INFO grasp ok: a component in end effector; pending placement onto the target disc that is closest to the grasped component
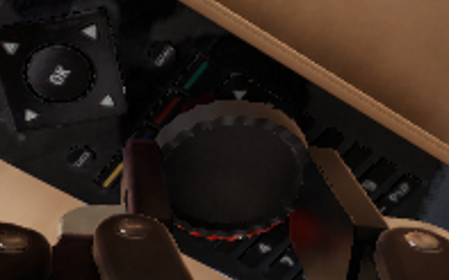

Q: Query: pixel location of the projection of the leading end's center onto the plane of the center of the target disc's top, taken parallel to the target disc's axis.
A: (223, 150)
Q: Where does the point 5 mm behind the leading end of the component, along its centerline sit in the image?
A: (228, 177)
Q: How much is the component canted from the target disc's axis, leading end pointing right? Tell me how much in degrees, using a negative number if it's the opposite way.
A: 2
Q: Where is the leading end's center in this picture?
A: (226, 161)
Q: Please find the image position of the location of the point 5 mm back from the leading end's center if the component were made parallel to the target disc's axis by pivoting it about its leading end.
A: (229, 175)
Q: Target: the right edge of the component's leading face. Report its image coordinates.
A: (307, 146)
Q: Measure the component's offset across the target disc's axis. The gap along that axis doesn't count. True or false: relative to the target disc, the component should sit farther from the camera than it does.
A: True
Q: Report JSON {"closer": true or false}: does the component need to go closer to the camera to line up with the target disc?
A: {"closer": false}
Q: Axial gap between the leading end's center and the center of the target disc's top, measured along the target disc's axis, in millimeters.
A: 3.9 mm
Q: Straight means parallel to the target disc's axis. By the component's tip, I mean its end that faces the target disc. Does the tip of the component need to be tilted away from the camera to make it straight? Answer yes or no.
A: yes
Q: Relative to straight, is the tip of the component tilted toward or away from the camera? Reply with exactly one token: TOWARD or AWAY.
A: TOWARD
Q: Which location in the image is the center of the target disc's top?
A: (230, 184)
